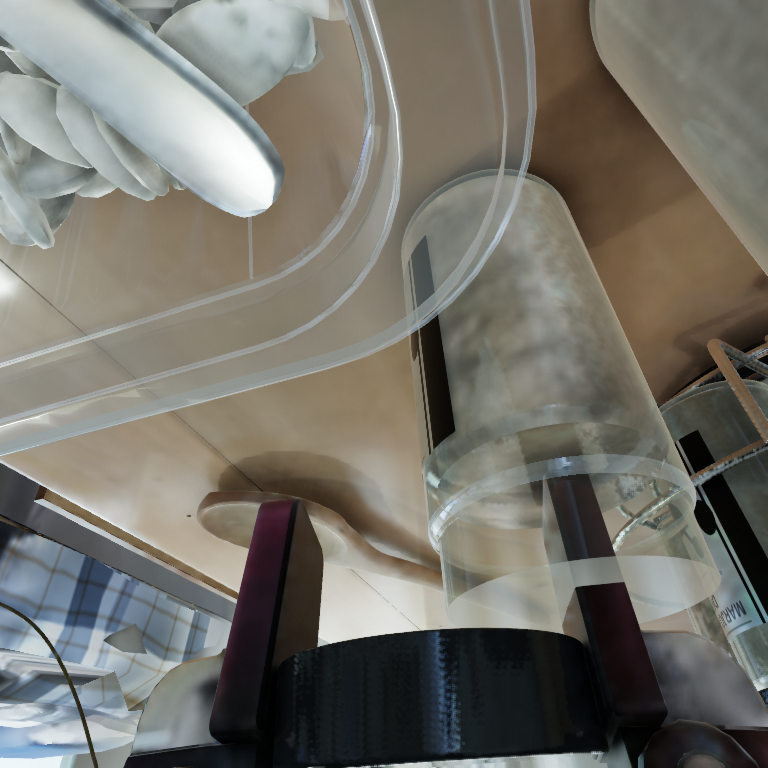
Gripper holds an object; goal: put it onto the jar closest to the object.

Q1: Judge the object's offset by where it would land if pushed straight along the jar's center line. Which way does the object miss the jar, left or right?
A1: left
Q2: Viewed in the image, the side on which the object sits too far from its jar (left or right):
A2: Left
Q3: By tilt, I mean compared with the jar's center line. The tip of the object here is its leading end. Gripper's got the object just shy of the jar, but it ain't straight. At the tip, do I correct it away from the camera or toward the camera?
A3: Away
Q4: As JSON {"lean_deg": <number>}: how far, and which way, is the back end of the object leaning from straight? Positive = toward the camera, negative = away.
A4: {"lean_deg": -2}
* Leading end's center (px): (429, 661)
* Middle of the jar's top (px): (577, 605)
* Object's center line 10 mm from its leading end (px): (437, 742)
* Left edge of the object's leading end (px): (288, 675)
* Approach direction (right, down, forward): [-0.05, -0.78, 0.63]
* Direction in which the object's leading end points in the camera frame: [-0.05, -0.80, 0.60]
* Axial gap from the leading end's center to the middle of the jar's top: 5.5 mm
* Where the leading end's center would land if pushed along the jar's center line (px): (426, 622)
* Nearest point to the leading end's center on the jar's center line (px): (588, 645)
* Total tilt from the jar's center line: 2°
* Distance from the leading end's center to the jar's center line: 23.0 mm
